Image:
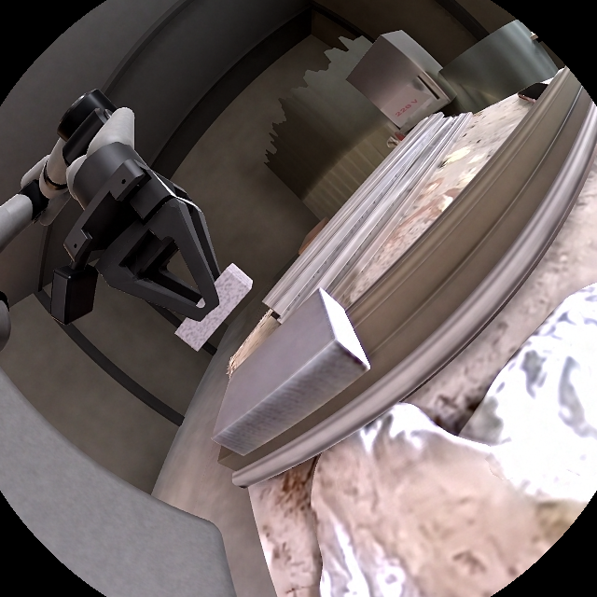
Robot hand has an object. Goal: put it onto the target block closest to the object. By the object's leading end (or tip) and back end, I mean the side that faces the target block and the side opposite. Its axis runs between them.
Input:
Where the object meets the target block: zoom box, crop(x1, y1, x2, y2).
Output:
crop(160, 240, 410, 490)
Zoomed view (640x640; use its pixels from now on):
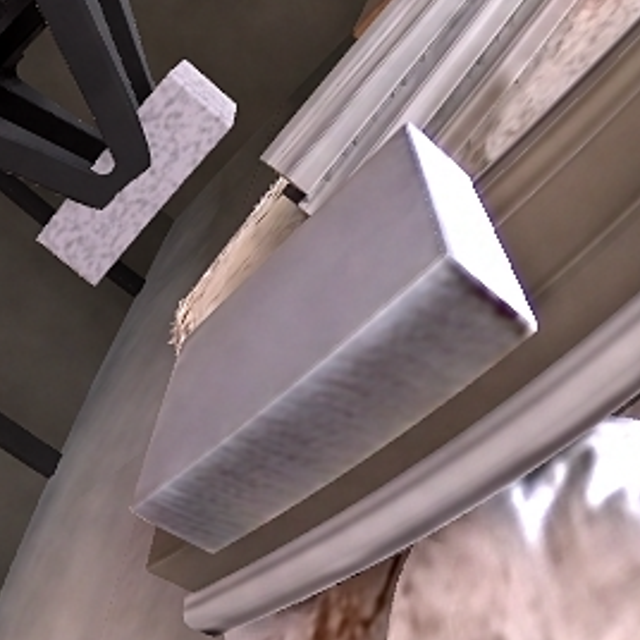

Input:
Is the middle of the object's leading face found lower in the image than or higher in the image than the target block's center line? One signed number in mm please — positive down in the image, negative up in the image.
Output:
-8.4

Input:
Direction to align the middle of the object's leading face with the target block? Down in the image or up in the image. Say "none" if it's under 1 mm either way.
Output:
Down

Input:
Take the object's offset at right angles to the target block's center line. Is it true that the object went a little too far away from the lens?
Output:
Yes

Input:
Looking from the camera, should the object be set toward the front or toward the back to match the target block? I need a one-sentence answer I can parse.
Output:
It should be set toward the front.

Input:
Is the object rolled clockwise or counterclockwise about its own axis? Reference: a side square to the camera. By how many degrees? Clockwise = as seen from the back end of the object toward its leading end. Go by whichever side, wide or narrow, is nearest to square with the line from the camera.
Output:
18.6° clockwise

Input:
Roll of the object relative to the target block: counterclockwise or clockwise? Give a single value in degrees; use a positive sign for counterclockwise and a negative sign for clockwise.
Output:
10.6
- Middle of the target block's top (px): (269, 312)
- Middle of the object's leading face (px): (166, 193)
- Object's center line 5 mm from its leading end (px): (152, 181)
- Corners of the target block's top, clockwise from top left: (180, 339), (407, 115), (450, 252), (125, 513)
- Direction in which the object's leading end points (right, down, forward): [0.72, 0.64, 0.27]
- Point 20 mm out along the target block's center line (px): (201, 262)

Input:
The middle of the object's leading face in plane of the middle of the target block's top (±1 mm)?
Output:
No
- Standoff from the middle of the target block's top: 33.4 mm
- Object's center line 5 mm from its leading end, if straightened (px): (152, 181)
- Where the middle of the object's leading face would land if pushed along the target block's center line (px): (260, 266)
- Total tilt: 1.2°
